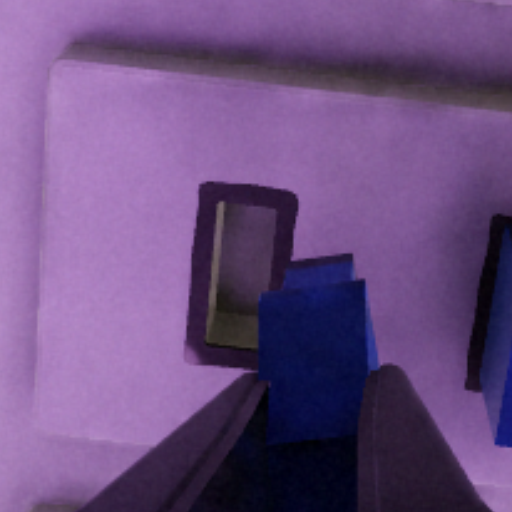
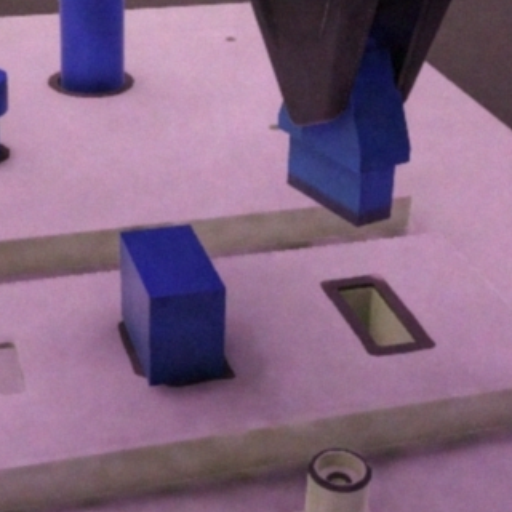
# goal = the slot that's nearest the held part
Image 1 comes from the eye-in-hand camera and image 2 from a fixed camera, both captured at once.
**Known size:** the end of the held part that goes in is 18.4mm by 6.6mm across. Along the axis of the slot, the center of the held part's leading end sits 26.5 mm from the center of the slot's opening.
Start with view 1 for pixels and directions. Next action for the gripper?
Tilt the held part's rear end 2° to the near side, pivoting on its leading end. Roll it 16° clockwise, as seen from its rear end. Shift the held part 11.5 mm left and 6.4 mm to the far side. Then slide it straight in.
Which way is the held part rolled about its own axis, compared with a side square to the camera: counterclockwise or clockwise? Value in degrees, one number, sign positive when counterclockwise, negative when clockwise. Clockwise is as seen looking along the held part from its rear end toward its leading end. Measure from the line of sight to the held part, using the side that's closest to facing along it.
13
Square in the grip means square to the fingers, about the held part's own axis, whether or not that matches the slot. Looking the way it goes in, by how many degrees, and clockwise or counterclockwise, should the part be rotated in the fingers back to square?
It should be rotated 4° clockwise back to square.
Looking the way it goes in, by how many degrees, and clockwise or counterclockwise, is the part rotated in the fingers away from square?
It's rotated 4° counterclockwise away from square.
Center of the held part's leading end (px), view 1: (334, 340)
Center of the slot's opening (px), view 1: (240, 278)
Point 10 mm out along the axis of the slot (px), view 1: (230, 311)
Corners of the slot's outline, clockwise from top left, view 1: (216, 200), (278, 208), (262, 353), (203, 346)
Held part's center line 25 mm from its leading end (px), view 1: (324, 485)
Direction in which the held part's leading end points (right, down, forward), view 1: [0.03, -0.34, 0.94]
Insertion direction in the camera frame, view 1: [0.03, -0.31, 0.95]
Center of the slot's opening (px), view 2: (375, 313)
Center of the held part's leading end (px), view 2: (337, 200)
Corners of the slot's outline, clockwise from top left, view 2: (335, 287), (373, 282), (419, 341), (378, 347)
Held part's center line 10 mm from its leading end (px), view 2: (341, 141)
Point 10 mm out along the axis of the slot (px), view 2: (381, 263)
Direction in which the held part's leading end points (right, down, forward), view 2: [-0.02, 0.91, 0.41]
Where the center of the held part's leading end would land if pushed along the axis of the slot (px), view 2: (324, 340)
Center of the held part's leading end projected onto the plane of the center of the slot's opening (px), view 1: (340, 247)
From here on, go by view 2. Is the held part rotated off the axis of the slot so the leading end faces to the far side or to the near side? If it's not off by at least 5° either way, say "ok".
ok
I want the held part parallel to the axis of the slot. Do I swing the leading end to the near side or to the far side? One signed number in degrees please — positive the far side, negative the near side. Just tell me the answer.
2
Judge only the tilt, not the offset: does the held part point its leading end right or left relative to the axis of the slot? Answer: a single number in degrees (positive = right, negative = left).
1
